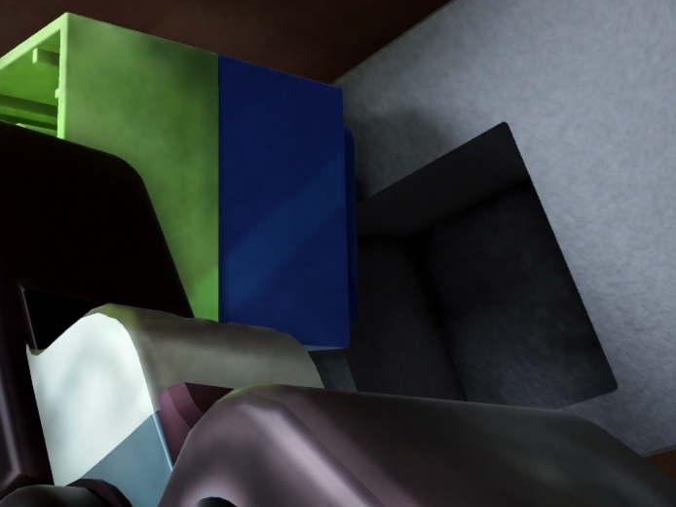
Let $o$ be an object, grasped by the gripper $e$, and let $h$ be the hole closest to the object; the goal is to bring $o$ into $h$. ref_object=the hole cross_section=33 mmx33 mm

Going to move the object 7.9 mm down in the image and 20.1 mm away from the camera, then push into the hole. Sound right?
Not yet. That move goes the wrong way. Swing the object's tail end 5 degrees down in the image and 8 degrees toward the camera, pivoting on its leading end. Turn it 16 degrees counterclockwise, as seen from its tail end. Move the object 7.9 mm down in the image and 20.1 mm toward the camera. Then guide it straight in.

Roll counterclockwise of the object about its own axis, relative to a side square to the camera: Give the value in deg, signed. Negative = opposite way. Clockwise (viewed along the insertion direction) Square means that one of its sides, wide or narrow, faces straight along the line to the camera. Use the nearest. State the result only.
14
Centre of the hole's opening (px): (441, 301)
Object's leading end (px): (287, 238)
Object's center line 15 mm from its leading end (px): (197, 224)
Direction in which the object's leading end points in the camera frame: [0.82, 0.12, 0.56]
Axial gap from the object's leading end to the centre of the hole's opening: 5.7 mm
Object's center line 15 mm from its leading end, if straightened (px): (208, 234)
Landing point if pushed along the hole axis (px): (314, 239)
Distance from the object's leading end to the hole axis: 21.6 mm
